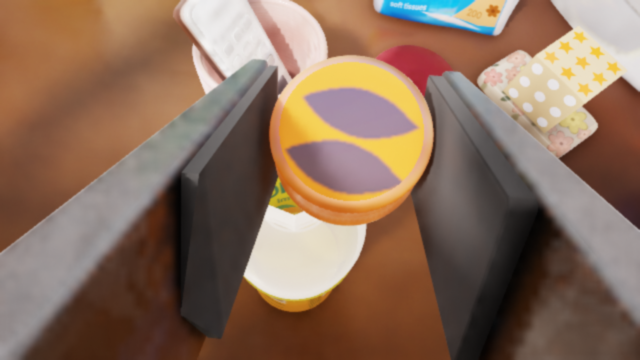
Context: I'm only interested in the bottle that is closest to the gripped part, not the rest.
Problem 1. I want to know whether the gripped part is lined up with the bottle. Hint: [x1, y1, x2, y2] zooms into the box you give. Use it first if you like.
[150, 70, 430, 350]
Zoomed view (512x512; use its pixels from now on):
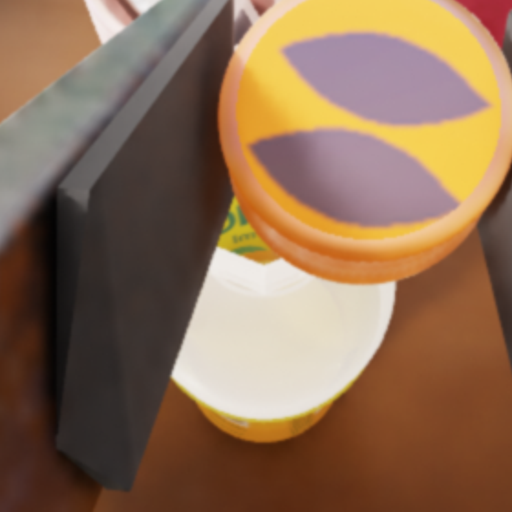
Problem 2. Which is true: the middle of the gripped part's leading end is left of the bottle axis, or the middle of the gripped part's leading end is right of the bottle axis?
Right
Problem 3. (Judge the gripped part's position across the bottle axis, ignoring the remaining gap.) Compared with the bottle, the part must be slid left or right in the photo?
Left
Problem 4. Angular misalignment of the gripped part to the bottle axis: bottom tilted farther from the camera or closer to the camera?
Farther
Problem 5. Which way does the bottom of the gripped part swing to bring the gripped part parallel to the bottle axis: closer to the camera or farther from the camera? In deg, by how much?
Closer, 10 degrees
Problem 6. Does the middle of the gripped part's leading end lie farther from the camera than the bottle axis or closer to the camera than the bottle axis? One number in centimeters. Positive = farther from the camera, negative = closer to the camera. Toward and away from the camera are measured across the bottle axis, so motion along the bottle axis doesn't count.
-0.41
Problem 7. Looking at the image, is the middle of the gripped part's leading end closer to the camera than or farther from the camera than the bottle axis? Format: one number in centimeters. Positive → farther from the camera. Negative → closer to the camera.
-0.41
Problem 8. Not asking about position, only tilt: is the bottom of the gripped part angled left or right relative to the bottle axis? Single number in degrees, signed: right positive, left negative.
4
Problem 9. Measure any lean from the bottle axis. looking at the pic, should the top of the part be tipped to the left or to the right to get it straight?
right
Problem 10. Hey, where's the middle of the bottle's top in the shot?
x=264, y=194
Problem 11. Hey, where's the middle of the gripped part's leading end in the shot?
x=360, y=154
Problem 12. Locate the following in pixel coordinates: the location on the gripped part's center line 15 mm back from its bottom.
x=365, y=121
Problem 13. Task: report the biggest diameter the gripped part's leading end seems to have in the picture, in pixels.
260 px
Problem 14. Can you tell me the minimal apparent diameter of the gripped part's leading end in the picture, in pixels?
251 px
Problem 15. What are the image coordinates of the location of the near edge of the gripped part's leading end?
x=346, y=284
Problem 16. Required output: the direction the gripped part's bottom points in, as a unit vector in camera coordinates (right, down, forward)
[0.03, 0.17, 0.98]
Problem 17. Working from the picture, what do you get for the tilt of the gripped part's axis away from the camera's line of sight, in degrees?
14 degrees
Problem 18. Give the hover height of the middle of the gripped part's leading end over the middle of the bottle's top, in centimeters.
3.25 cm
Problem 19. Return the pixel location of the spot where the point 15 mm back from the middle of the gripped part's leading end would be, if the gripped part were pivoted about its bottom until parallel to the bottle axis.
x=377, y=101
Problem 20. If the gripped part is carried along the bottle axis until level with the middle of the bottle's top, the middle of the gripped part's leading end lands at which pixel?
x=337, y=227
